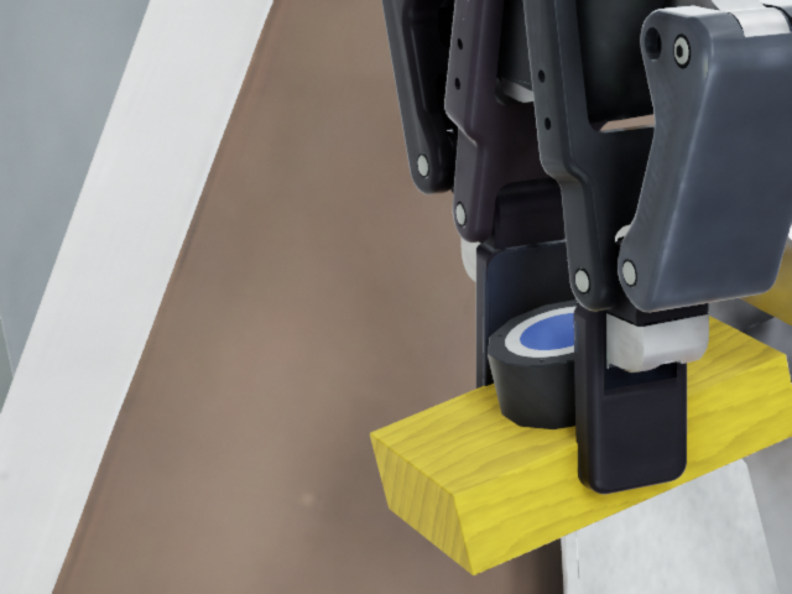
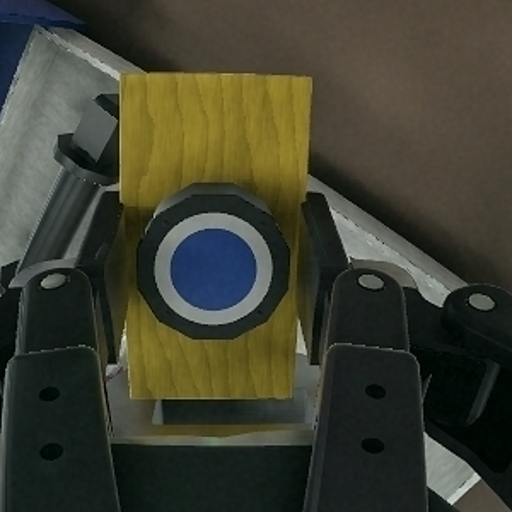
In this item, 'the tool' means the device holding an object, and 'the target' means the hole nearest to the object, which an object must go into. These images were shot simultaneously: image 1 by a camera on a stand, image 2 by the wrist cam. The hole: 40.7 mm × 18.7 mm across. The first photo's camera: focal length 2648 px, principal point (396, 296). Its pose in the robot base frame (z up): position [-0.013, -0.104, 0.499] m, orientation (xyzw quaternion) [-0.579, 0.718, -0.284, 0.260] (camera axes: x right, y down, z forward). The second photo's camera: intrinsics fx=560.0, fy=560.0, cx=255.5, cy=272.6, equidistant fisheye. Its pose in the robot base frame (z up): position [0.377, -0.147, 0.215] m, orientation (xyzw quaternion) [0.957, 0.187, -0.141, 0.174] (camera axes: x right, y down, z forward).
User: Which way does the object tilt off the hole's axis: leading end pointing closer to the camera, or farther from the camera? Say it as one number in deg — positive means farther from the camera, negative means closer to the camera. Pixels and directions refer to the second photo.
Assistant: 1
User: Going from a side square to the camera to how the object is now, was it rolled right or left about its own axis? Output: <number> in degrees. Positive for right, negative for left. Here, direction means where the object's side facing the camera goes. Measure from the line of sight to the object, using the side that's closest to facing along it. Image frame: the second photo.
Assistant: 1
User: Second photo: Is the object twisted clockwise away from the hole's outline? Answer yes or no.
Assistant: No
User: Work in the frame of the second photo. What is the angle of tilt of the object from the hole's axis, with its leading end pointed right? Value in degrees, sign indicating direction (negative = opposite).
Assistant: -1
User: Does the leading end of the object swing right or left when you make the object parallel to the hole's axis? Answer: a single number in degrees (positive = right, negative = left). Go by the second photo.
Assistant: 1
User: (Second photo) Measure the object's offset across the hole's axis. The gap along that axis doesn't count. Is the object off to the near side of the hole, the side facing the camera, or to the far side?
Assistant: far
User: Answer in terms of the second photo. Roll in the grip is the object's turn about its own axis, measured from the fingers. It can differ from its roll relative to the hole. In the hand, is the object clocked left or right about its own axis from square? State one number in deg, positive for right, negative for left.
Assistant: 1
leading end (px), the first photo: (742, 365)
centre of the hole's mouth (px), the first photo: (749, 339)
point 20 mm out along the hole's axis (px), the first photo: (669, 375)
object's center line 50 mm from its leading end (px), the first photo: (533, 454)
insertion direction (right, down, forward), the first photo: [0.87, -0.38, 0.32]
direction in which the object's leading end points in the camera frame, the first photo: [0.88, -0.35, 0.31]
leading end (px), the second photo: (211, 381)
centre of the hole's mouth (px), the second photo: (233, 405)
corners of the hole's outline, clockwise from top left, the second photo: (159, 387), (306, 386), (316, 422), (151, 424)
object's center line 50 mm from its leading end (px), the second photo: (212, 188)
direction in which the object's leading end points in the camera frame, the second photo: [-0.03, 0.95, 0.32]
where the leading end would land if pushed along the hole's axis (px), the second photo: (211, 401)
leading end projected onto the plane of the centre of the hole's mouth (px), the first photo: (765, 354)
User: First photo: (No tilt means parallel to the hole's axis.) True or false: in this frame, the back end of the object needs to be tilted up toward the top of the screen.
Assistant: False
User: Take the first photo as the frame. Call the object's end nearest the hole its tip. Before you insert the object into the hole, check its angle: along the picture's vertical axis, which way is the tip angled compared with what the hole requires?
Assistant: Down
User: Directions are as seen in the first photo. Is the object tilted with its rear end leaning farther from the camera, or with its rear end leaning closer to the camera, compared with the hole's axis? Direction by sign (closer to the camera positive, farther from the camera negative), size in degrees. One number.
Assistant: 0
